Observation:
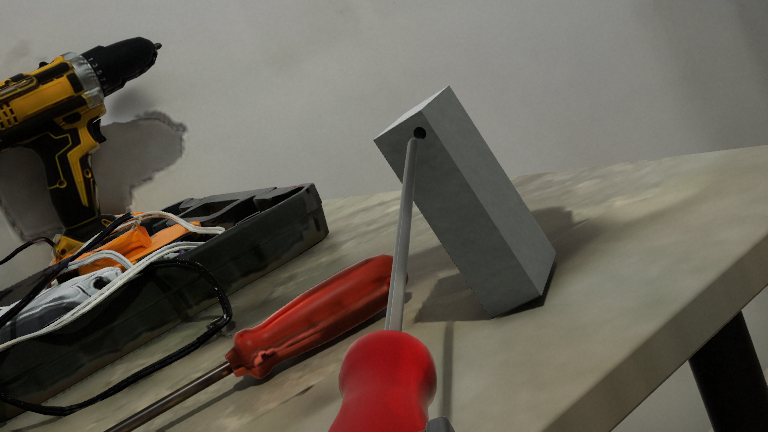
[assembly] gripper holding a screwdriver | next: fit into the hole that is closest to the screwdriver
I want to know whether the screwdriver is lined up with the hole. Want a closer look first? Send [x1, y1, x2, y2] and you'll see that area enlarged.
[370, 100, 470, 200]
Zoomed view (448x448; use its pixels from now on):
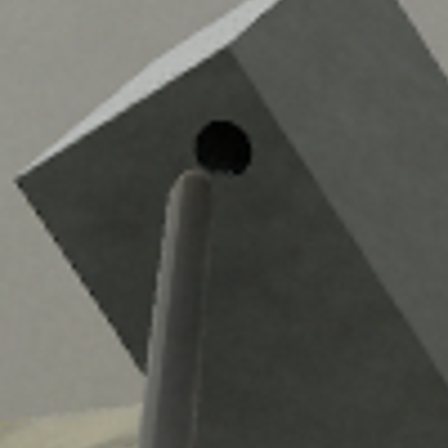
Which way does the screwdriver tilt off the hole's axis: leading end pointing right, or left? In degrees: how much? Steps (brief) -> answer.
Leading end at (194, 176)
50 mm back along its center line: (172, 374)
If it were straight, that would be at (16, 346)
The difference has a component of 150.9 px right
At about 12.52 px/mm, that's 150.9 / 12.52 = 12.1 mm
Its rear end leans asin(12.1 / 50) = 14° that way, so its leading end points left
Answer: Left, 14 degrees
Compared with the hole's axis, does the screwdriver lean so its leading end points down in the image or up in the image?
Up
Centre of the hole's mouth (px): (223, 149)
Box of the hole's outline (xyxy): [194, 120, 251, 178]
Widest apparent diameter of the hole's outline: 60 px
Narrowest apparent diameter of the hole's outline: 55 px
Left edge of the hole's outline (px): (194, 147)
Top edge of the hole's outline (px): (223, 120)
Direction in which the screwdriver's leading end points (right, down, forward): [0.06, -0.38, 0.92]
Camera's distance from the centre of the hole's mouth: 35.6 cm
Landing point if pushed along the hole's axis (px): (222, 149)
